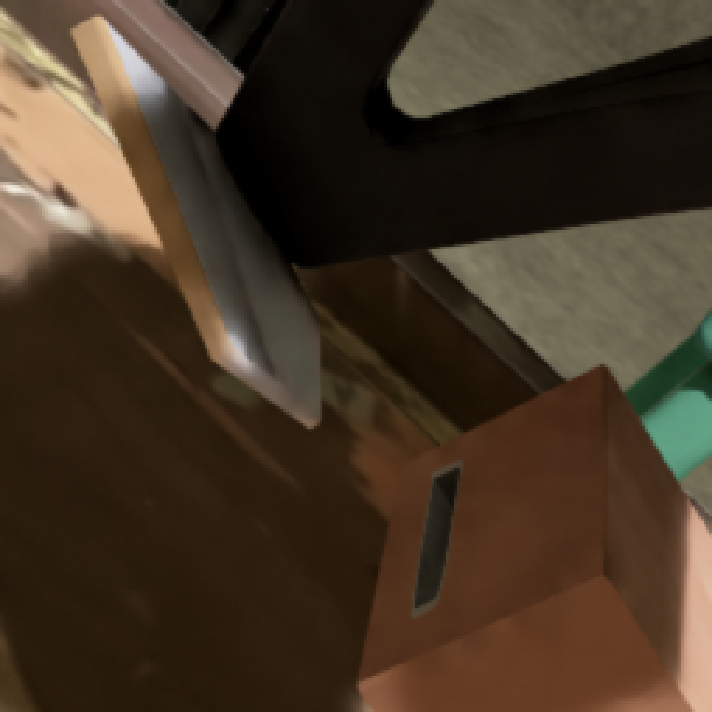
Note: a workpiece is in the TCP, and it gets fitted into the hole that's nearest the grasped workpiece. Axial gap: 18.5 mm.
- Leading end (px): [319, 405]
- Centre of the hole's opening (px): [437, 533]
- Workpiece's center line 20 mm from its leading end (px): [212, 233]
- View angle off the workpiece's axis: 61.1°
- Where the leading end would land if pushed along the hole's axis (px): [423, 558]
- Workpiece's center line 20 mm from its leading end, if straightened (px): [198, 228]
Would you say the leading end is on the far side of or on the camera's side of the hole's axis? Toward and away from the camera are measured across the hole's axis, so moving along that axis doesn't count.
Camera's side
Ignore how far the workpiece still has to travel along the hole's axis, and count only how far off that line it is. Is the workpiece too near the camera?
Yes
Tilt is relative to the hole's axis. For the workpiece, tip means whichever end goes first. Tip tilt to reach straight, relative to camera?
11.3° toward the camera.
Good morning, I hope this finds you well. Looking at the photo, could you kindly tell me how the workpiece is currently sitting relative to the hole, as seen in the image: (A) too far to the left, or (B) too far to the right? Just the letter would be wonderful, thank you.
A
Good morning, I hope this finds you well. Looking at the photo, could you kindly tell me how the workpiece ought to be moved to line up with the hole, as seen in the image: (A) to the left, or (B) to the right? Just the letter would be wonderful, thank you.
B
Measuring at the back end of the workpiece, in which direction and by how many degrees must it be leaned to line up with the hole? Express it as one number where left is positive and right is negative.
+2.3°
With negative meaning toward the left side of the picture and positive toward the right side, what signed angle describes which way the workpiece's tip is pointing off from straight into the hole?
-2.3°
